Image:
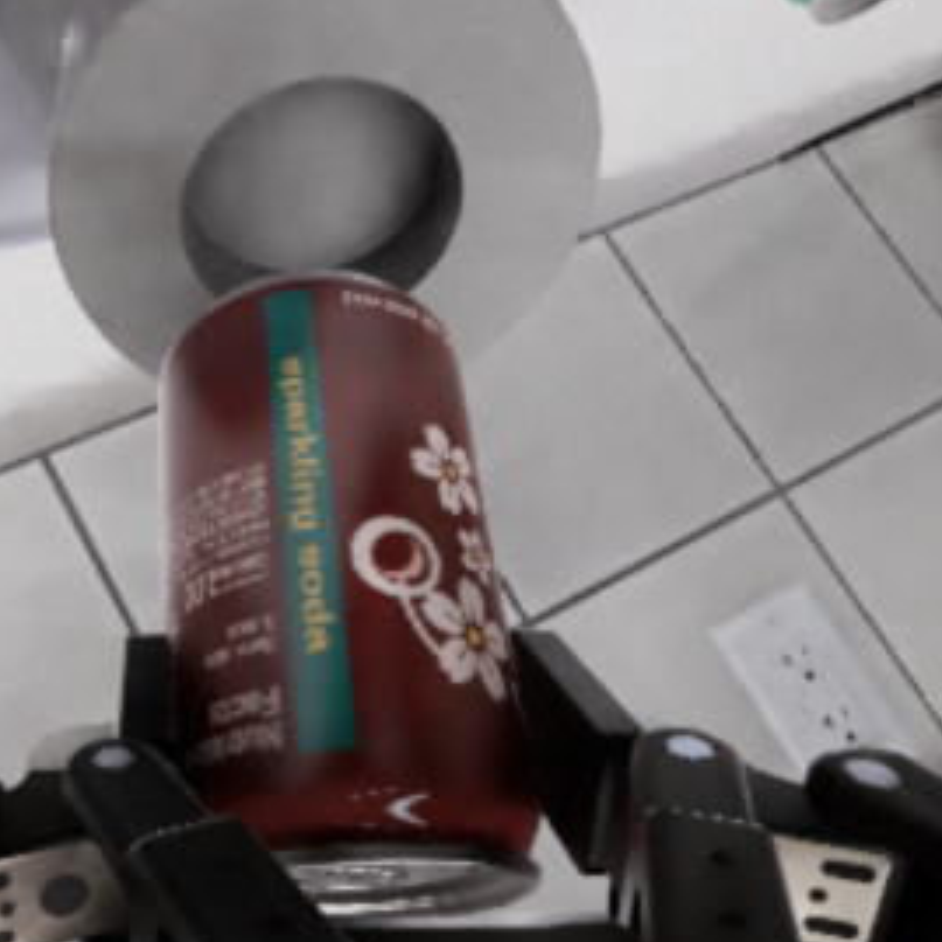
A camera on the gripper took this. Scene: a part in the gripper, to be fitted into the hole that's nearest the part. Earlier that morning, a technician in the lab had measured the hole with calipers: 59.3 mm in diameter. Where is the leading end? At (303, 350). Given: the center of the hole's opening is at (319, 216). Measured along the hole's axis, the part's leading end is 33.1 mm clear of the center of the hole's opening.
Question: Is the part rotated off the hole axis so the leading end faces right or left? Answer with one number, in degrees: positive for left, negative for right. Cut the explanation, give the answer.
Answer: -2

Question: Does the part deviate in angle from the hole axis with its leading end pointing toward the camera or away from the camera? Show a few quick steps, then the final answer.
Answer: Leading end at (303, 350)
50 mm back along its center line: (323, 575)
If it were straight, that would be at (330, 546)
The difference has a component of 32.3 px away from the camera
At about 3.6 px/mm, that's 32.3 / 3.6 = 9.0 mm
Its rear end leans asin(9.0 / 50) = 10° that way, so its leading end points toward the camera
Final answer: Toward

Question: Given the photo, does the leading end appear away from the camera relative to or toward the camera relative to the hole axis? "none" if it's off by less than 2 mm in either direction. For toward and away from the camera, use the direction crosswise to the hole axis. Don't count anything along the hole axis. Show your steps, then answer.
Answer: Leading end at (303, 350), hole at (319, 216)
Gap along the axis ≈ 33.1 mm
Pushed straight in, it lands at (289, 250)
Its miss has a component of 27.6 px away from the camera
Scale that way ≈ 4.02 px/mm
Offset = 27.6 / 4.02 = 6.9 mm
Final answer: Away
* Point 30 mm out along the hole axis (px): (335, 305)
